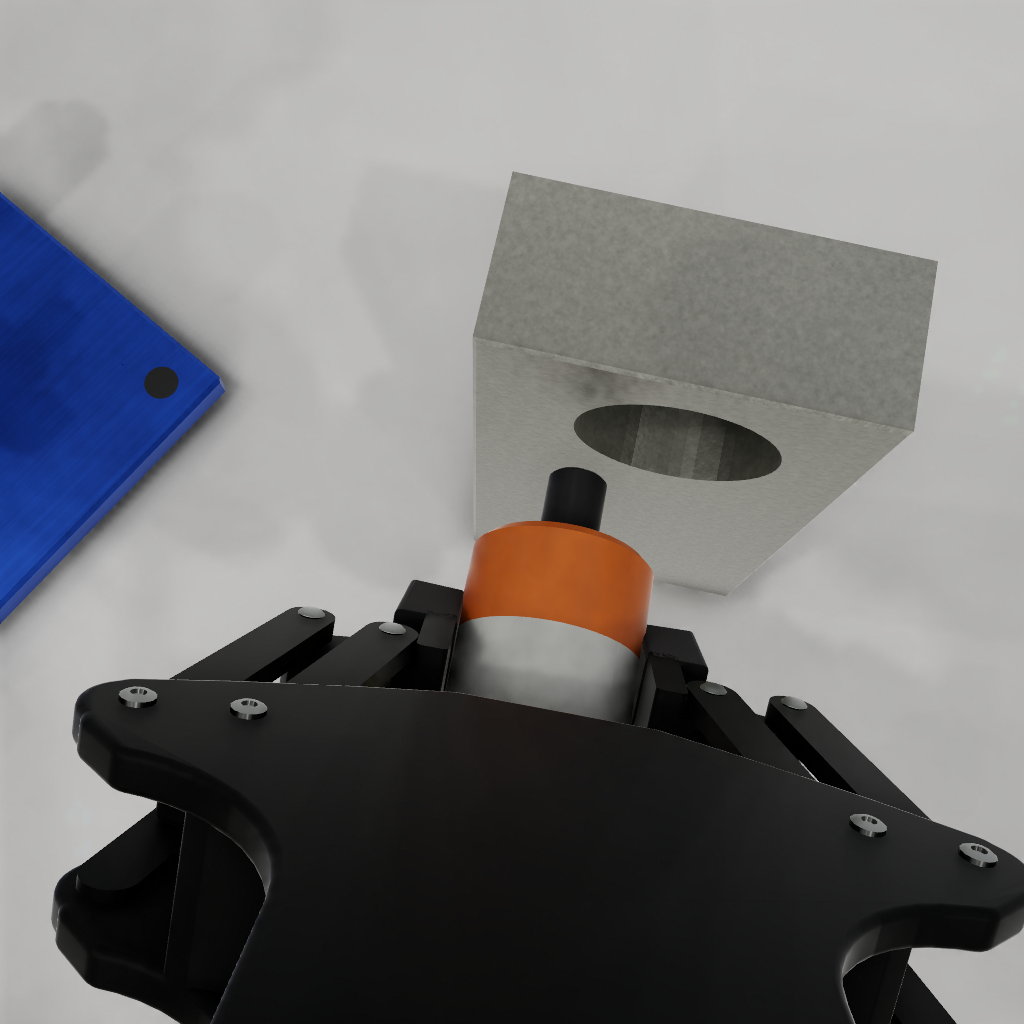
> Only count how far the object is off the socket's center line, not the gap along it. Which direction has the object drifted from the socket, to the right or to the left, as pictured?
It has drifted to the left.
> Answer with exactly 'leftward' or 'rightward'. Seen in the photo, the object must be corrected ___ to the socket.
rightward
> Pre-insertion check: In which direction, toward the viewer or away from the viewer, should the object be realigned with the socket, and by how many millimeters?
Away from the viewer, 2.4 mm
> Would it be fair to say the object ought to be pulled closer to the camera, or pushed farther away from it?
pushed
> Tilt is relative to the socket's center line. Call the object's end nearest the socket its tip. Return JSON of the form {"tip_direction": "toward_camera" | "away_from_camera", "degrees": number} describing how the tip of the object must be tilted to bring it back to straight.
{"tip_direction": "toward_camera", "degrees": 10}
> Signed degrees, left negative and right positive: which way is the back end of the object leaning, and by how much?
+2°
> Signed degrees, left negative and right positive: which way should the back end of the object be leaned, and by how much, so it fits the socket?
-2°
